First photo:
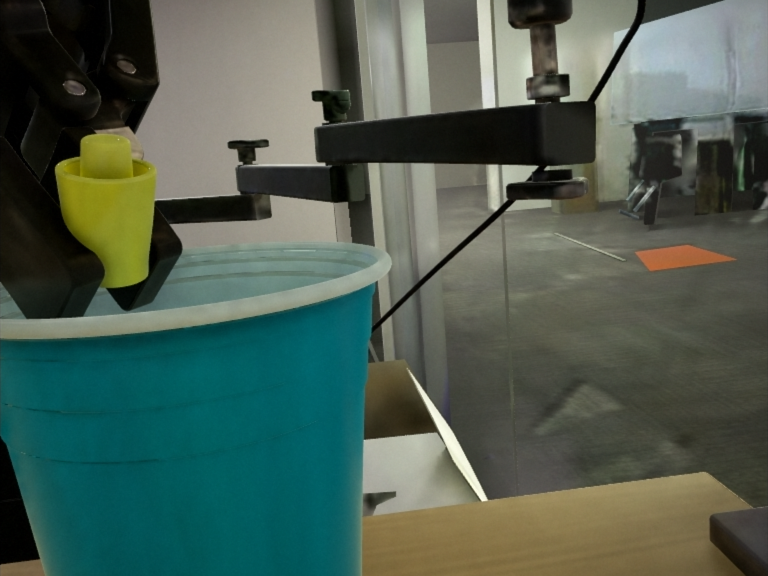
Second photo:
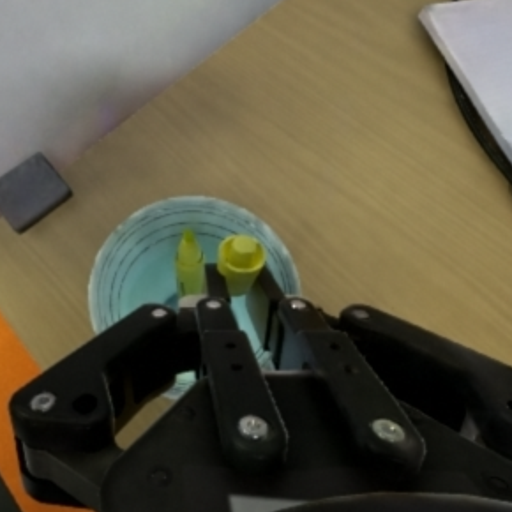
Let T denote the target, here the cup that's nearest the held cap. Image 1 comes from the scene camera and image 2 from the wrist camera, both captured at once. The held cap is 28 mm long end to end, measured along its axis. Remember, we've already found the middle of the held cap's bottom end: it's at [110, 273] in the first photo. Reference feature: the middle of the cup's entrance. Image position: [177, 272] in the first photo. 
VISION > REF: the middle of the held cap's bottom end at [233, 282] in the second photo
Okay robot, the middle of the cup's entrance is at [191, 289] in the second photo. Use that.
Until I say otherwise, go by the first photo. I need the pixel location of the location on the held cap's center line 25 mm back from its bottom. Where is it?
[105, 153]
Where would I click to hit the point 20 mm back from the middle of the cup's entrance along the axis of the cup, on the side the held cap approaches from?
[166, 183]
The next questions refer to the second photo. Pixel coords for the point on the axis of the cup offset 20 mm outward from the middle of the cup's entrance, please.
[190, 276]
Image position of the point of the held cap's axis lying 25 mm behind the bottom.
[243, 248]
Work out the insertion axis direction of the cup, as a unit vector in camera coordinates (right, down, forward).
[0.10, 0.32, 0.94]
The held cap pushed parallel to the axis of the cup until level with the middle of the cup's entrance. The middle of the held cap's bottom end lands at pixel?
[233, 284]
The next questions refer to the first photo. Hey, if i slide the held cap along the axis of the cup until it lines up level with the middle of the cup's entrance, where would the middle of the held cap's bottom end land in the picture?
[113, 288]
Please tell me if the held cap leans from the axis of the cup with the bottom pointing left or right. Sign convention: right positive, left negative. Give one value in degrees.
-6
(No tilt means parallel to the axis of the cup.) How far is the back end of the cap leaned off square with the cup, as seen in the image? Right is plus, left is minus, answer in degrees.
6°
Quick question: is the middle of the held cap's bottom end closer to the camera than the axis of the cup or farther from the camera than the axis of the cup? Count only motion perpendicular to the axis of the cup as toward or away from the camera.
closer
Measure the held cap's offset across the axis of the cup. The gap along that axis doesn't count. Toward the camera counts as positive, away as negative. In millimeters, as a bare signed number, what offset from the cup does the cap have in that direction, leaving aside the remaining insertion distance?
13.2
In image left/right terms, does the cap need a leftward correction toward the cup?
No
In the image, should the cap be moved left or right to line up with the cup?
Right
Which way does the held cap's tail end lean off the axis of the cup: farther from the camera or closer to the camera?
closer
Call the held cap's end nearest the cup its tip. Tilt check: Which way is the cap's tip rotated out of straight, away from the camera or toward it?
The tip is rotated 15° away from the camera.
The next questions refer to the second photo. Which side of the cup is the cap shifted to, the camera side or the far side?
The far side, 4.7 mm.
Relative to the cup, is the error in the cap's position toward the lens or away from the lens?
Away from the lens
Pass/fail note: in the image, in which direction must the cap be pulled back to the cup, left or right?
Left
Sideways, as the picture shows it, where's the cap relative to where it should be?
Too far right
